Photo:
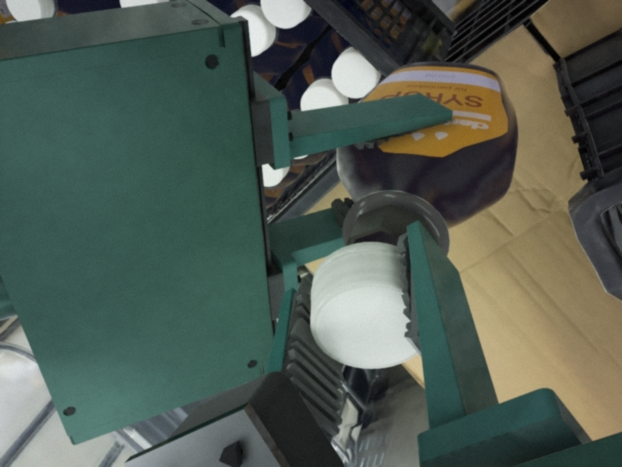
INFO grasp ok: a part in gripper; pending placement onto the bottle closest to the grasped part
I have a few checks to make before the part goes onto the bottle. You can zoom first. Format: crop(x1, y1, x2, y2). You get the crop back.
crop(240, 150, 460, 370)
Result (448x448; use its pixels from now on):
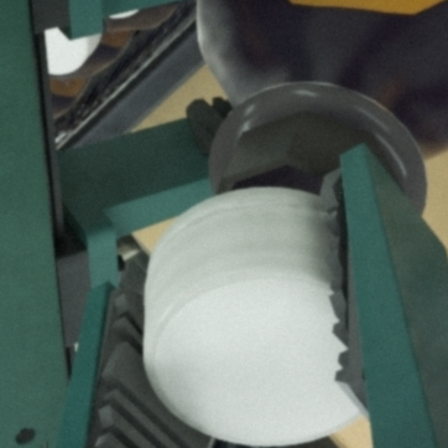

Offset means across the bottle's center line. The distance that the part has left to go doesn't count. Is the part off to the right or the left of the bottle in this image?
The left

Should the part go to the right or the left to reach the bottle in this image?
The right

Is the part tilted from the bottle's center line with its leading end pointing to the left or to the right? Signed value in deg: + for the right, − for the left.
-15

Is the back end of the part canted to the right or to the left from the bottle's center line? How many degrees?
Right, 15°

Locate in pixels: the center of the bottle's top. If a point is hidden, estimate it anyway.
x=295, y=238

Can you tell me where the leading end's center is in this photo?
x=264, y=278

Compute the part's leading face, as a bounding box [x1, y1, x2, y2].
[147, 184, 383, 362]

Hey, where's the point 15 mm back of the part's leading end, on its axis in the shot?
x=267, y=346

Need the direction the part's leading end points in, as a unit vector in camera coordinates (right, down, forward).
[0.05, -0.59, 0.80]

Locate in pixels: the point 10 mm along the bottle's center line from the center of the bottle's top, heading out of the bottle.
x=281, y=275

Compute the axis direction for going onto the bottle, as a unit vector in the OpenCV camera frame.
[0.31, -0.54, 0.78]

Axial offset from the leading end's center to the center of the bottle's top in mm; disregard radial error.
12.2 mm

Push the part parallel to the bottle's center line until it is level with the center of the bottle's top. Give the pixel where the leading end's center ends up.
x=282, y=233
